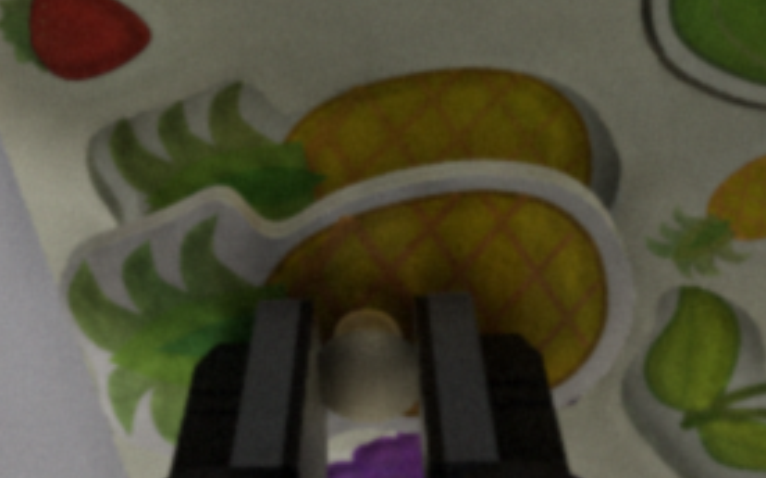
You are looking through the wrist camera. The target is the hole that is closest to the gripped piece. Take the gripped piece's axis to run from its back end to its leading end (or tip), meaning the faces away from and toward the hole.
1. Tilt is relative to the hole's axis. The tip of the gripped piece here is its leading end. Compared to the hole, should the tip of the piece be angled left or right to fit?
Right.

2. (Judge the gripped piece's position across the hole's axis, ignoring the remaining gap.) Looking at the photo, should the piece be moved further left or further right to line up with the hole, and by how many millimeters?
Further left, 0.8 mm

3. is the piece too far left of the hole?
no

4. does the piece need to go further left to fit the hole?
yes

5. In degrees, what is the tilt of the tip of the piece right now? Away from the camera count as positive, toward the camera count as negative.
+8°

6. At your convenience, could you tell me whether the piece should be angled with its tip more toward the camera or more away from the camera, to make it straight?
Toward

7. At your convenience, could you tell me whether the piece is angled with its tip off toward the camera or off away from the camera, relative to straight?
Away
